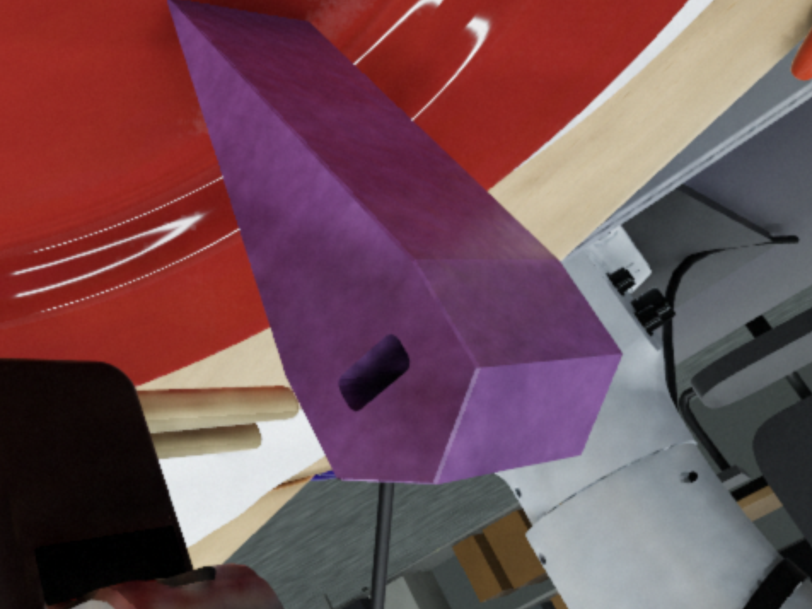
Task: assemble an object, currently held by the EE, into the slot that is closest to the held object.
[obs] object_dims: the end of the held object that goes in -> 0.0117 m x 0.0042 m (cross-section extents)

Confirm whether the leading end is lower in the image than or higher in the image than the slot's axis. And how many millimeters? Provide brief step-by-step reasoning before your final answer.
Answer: Leading end at (270, 418), slot at (373, 373)
Gap along the axis ≈ 18.7 mm
Pushed straight in, it lands at (364, 406)
Its miss has a component of 32.2 px down in the image
Scale that way ≈ 7.26 px/mm
Offset = 32.2 / 7.26 = 4.4 mm
Final answer: 4.4 mm lower
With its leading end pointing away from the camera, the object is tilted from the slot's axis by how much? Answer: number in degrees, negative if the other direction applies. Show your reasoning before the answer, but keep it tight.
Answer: Leading end at (270, 418)
10 mm back along its center line: (213, 421)
If it were straight, that would be at (212, 425)
The difference has a component of 1.6 px closer to the camera
At about 5.36 px/mm, that's 1.6 / 5.36 = 0.3 mm
Its tail end leans asin(0.3 / 10) = 2° that way, so its leading end points farther from the camera
Final answer: 2
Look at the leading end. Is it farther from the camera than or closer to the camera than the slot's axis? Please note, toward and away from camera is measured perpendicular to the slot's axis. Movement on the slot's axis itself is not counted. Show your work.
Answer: Leading end at (270, 418), slot at (373, 373)
Gap along the axis ≈ 18.7 mm
Pushed straight in, it lands at (364, 406)
Its miss has a component of 12.4 px farther from the camera
Scale that way ≈ 5.51 px/mm
Offset = 12.4 / 5.51 = 2.3 mm
Final answer: Farther
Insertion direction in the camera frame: [0.77, 0.02, 0.64]
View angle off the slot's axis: 40 deg
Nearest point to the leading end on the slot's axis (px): (278, 382)
